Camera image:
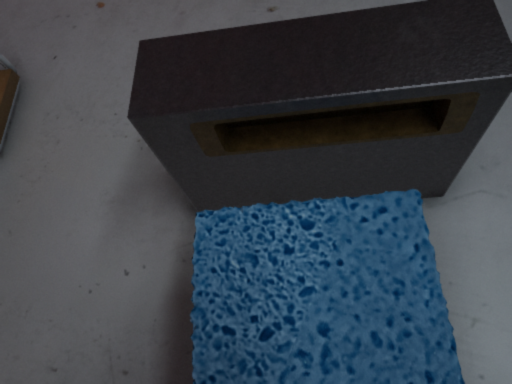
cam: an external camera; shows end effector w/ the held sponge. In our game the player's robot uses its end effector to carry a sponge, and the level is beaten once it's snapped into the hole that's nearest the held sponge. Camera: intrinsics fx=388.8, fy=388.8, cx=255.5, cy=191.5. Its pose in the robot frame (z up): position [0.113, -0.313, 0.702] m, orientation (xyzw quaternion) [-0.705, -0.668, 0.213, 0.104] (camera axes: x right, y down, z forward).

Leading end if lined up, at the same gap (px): (335, 186)
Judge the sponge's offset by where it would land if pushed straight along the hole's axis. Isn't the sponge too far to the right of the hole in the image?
No
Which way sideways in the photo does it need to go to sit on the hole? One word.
right
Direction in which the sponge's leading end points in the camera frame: [-0.06, -0.92, 0.39]
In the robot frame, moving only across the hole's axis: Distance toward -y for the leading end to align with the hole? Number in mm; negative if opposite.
-10.5
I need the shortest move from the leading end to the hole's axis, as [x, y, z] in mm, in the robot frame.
[0.0, 10.5, 12.4]
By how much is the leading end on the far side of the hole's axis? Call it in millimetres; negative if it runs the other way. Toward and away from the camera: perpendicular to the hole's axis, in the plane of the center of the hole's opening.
12.2
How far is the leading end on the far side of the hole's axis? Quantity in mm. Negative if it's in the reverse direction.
12.2
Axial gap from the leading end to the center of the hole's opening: 22.9 mm
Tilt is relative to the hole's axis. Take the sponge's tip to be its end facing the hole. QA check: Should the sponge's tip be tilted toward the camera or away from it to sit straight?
The tip should be tilted 4° away from the camera.
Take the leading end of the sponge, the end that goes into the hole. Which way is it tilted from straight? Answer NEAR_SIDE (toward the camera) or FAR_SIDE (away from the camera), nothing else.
NEAR_SIDE
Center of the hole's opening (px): (328, 127)
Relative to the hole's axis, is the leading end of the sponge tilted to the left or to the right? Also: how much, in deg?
Left, 2°
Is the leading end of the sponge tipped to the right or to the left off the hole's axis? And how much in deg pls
Left, 2°
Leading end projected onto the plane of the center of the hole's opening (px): (300, 149)
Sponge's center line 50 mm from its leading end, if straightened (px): (316, 358)
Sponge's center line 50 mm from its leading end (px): (321, 358)
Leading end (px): (304, 204)
